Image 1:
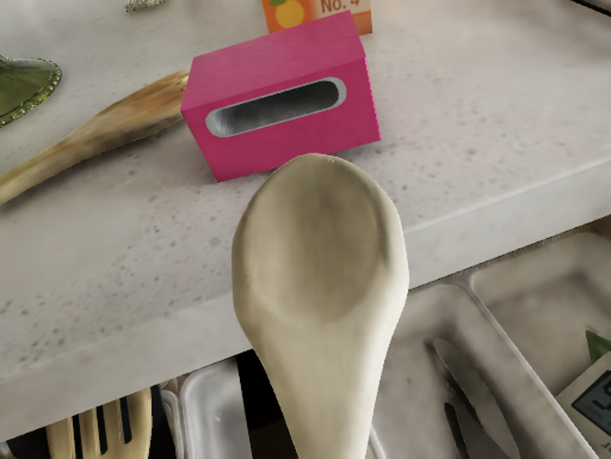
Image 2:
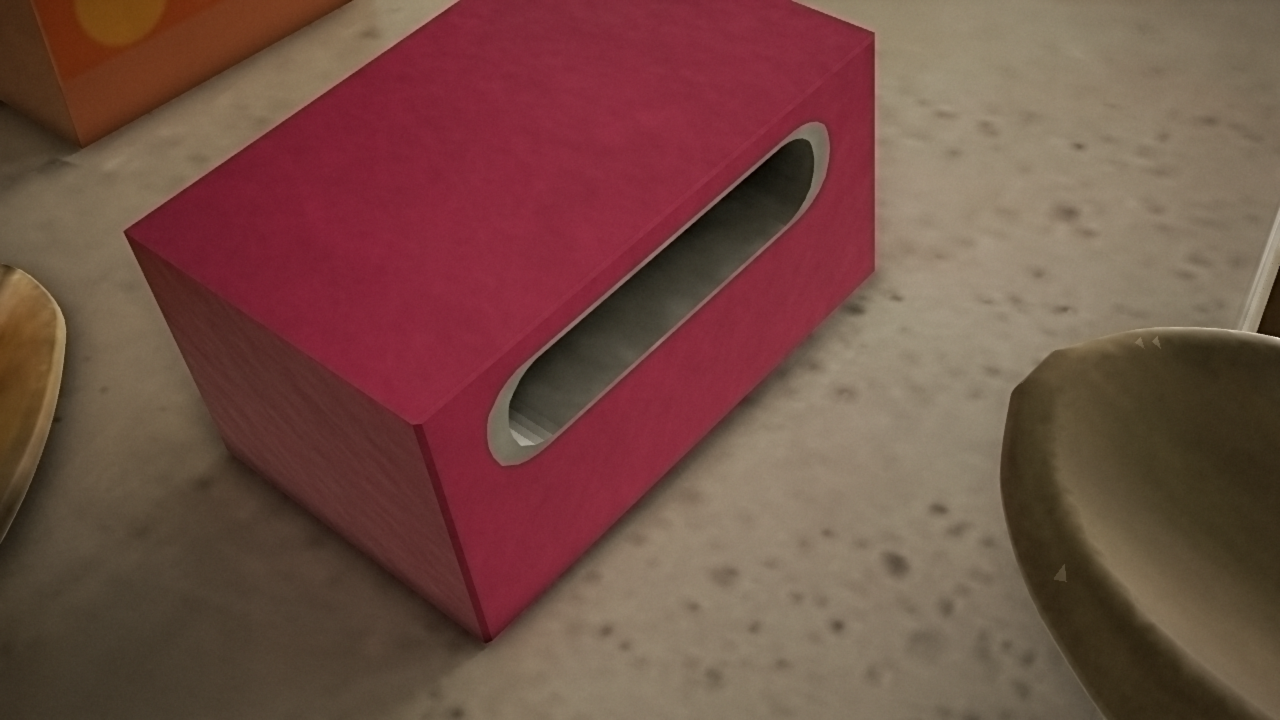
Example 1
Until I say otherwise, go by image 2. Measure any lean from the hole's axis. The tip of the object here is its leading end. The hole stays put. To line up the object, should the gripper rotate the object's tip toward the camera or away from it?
Rotate the tip 8° away from the camera.

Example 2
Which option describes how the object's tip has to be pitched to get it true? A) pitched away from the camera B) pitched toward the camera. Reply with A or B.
A

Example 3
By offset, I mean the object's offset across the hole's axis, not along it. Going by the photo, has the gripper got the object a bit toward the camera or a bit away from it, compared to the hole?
A bit away from the camera, 6.5 mm.

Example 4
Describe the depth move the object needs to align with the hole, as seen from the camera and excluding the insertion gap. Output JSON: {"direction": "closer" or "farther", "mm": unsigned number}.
{"direction": "closer", "mm": 6.5}

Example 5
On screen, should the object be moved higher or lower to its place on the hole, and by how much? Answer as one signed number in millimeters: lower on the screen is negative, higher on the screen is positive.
-9.1 mm

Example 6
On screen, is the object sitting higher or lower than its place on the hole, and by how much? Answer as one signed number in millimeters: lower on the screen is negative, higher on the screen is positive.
+9.1 mm

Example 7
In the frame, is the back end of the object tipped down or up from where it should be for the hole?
down

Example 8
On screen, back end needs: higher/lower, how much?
Higher, 9°

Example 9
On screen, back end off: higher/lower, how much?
Lower, 9°
